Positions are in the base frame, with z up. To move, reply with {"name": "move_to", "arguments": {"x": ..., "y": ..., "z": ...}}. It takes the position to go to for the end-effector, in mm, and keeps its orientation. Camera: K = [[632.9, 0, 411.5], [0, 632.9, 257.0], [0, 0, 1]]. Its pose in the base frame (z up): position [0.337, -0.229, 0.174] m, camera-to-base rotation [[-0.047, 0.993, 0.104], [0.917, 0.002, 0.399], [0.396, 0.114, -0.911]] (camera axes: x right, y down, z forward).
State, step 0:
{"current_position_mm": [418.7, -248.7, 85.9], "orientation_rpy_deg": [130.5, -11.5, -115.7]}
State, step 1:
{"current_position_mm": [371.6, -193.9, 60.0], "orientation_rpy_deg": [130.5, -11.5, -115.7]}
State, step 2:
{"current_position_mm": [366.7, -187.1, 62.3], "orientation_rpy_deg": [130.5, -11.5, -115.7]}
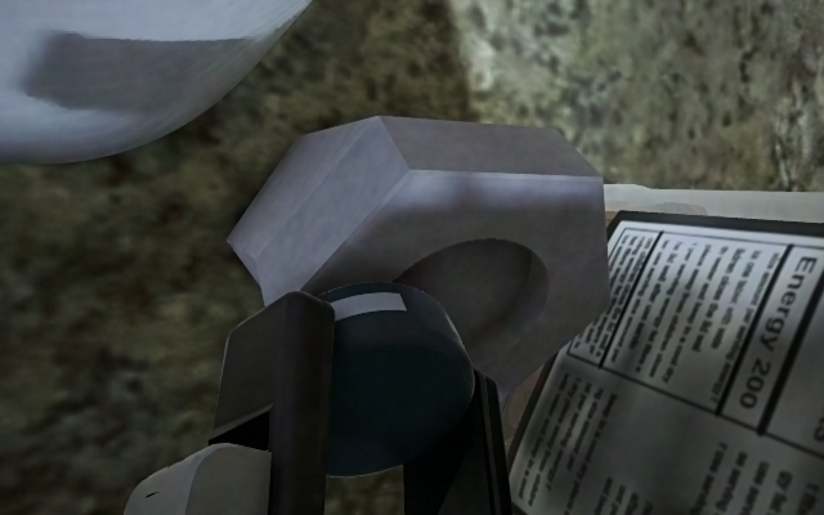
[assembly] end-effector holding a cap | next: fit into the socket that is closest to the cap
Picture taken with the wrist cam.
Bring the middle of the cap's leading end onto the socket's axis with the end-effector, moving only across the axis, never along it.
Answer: {"name": "move_to", "arguments": {"x": 361.2, "y": -165.2, "z": 65.8}}

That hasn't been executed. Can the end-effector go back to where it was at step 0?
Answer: {"name": "move_to", "arguments": {"x": 418.7, "y": -248.7, "z": 85.9}}

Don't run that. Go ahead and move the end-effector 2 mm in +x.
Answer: {"name": "move_to", "arguments": {"x": 368.7, "y": -187.1, "z": 62.3}}
